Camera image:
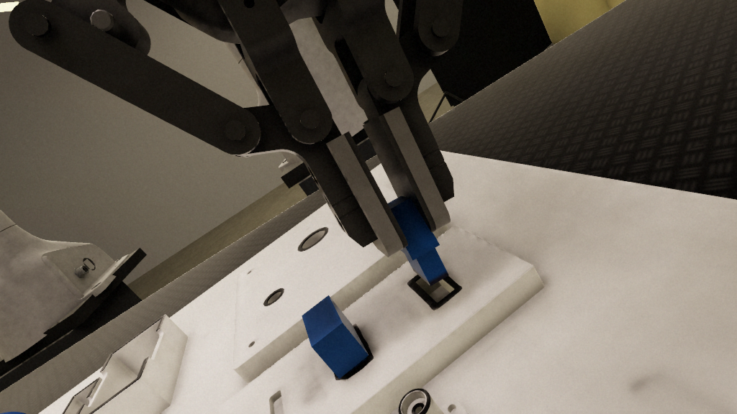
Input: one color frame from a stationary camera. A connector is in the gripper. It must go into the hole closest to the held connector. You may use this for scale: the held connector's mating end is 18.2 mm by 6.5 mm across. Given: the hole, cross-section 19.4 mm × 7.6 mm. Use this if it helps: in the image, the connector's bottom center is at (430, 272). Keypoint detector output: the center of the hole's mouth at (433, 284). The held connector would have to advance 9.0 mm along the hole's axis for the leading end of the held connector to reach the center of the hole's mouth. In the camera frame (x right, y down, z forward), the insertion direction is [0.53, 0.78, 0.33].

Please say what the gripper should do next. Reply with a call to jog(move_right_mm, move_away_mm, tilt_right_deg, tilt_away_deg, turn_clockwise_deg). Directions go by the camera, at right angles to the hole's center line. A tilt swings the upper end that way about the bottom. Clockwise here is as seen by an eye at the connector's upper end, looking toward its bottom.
jog(-1.3, 7.2, -6, -9, -2)
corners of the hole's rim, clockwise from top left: (413, 280), (430, 268), (455, 288), (437, 303)
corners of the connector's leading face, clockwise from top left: (413, 270), (429, 261), (449, 275), (430, 286)
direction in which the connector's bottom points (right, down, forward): [0.46, 0.87, 0.18]
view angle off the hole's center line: 57°
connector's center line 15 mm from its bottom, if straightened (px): (406, 237)
